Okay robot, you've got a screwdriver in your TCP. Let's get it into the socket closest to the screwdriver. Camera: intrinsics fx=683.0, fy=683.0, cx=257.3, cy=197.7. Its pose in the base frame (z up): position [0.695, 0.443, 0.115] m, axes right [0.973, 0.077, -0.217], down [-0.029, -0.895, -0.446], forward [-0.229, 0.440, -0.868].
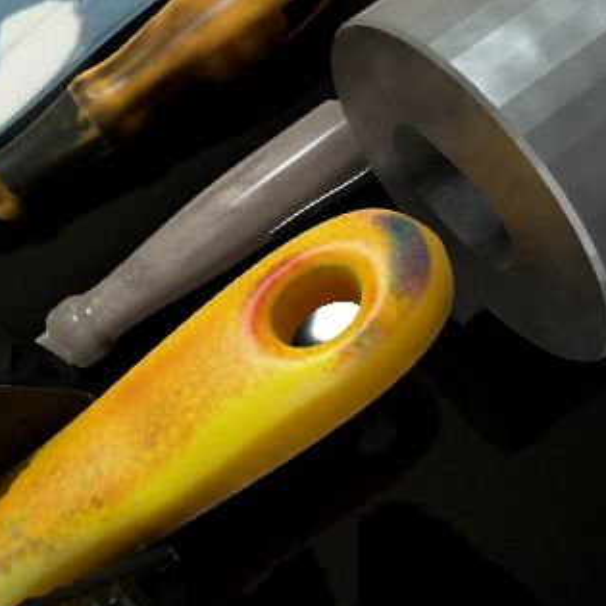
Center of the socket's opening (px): [448, 196]
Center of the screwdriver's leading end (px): [437, 237]
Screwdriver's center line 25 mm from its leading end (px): [258, 371]
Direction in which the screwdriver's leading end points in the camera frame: [0.81, -0.58, 0.10]
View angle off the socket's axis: 72°
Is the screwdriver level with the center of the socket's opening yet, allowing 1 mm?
No
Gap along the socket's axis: 4.6 mm
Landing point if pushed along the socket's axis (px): [470, 214]
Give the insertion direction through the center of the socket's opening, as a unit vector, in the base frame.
[0.79, 0.61, 0.00]
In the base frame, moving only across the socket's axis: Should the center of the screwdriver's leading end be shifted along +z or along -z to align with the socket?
-z
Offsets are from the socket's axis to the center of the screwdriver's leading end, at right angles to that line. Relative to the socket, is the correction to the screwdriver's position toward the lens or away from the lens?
Away from the lens
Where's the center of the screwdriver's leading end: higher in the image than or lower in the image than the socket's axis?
Lower
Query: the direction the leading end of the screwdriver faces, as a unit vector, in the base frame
[0.78, 0.62, -0.01]
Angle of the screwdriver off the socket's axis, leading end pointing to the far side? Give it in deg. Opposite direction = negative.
1
